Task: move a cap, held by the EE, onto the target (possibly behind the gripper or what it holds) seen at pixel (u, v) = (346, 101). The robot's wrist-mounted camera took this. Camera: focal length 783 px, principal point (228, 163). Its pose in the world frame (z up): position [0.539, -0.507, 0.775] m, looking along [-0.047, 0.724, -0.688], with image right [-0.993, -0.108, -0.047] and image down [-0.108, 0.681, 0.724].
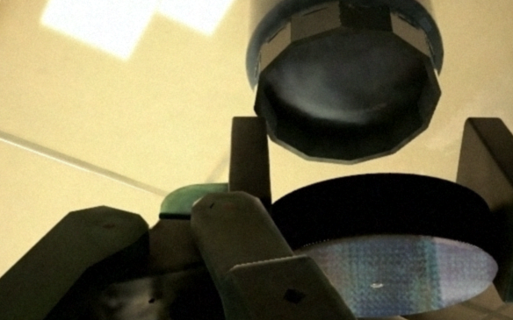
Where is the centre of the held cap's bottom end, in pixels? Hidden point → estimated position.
(372, 224)

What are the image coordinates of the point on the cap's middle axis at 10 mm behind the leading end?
(376, 272)

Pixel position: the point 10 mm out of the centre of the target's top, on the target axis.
(349, 135)

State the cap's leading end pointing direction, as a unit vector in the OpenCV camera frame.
[0.02, -0.88, 0.47]

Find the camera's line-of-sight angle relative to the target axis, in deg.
42

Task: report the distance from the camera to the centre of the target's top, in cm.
16.4 cm

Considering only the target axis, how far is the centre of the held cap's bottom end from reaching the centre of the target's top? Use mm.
24 mm

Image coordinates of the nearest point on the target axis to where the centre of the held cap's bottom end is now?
(353, 186)

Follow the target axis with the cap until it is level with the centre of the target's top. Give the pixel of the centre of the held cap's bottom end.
(363, 139)

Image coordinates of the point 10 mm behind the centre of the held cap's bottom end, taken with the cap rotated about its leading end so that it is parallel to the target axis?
(376, 265)

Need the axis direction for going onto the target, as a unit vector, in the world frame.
[0.00, 0.00, -1.00]

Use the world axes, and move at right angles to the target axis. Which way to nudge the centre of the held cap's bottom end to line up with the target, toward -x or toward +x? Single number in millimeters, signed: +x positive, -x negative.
6

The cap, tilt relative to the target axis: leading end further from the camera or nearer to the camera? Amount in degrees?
15° nearer

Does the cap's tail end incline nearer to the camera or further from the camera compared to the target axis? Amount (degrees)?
15° further

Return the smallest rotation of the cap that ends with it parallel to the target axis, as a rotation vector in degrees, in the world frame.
[15, 3, 0]

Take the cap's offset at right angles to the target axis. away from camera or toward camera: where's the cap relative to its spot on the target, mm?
away from camera, 11 mm

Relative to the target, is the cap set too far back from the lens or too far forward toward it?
Too far back from the lens, 11 mm.
